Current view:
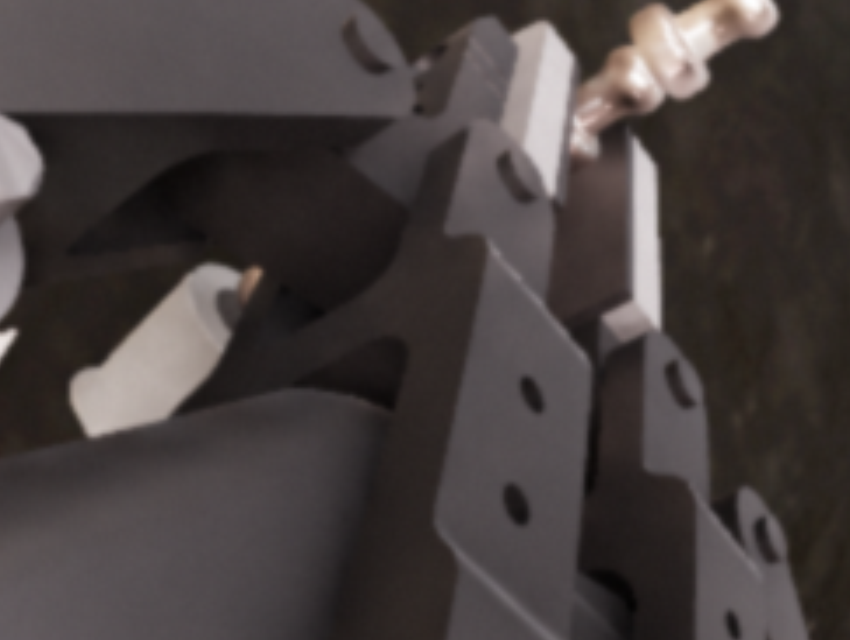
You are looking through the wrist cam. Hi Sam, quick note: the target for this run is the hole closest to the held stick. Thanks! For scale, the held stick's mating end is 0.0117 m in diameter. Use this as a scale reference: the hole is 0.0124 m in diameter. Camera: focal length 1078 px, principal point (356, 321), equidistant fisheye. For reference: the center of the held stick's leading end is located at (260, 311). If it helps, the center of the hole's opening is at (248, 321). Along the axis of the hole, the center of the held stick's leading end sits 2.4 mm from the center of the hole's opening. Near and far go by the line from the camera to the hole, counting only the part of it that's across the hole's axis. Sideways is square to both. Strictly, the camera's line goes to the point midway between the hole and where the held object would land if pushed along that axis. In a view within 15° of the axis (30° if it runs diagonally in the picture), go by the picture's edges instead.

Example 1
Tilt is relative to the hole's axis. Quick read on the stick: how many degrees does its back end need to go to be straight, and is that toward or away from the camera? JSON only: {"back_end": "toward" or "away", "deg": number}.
{"back_end": "away", "deg": 6.5}
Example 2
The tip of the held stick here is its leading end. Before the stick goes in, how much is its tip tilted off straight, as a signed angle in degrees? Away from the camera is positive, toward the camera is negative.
+6.5°
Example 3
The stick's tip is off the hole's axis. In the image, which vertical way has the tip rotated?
Up
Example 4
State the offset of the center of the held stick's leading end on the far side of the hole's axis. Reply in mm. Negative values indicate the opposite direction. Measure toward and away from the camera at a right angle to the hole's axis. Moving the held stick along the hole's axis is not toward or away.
0.3
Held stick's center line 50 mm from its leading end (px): (546, 126)
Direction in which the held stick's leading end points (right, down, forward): [-0.75, 0.46, 0.48]
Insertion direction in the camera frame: [-0.68, 0.61, 0.40]
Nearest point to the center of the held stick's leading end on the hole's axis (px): (258, 311)
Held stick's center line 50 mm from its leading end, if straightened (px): (513, 70)
